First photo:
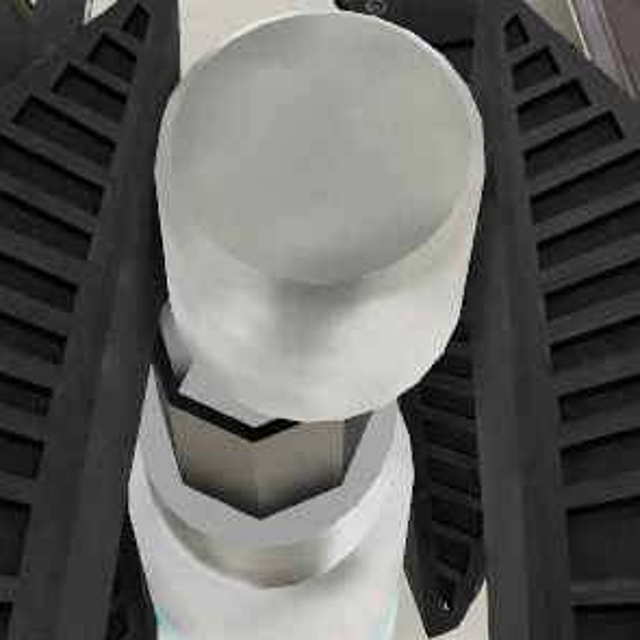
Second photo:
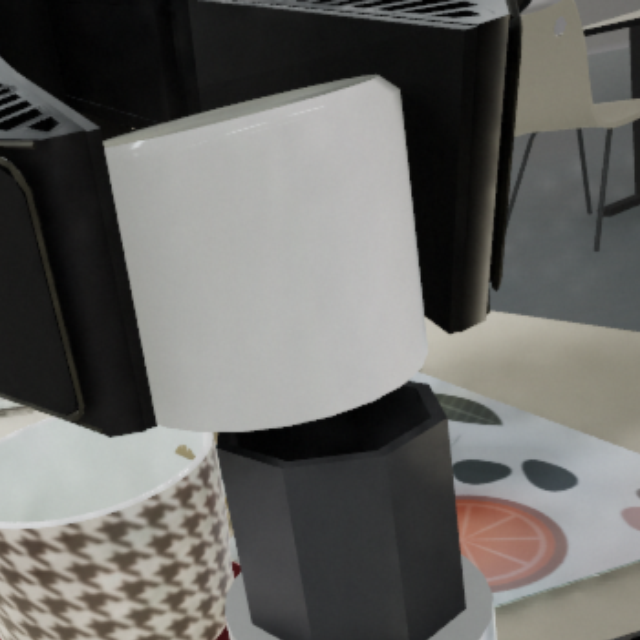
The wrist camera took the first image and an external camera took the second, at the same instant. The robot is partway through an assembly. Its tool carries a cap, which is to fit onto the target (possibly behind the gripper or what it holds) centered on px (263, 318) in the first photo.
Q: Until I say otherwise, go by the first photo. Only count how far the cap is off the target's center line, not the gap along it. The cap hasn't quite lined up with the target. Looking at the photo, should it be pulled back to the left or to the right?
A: It should be pulled back to the left.

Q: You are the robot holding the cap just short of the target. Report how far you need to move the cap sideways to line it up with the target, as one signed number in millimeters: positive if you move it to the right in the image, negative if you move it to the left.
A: -5.8 mm

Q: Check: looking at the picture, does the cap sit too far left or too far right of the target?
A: Too far right

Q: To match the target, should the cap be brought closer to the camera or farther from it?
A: Closer

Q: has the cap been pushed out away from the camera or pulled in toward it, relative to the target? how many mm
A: pushed out away from the camera, 1.2 mm
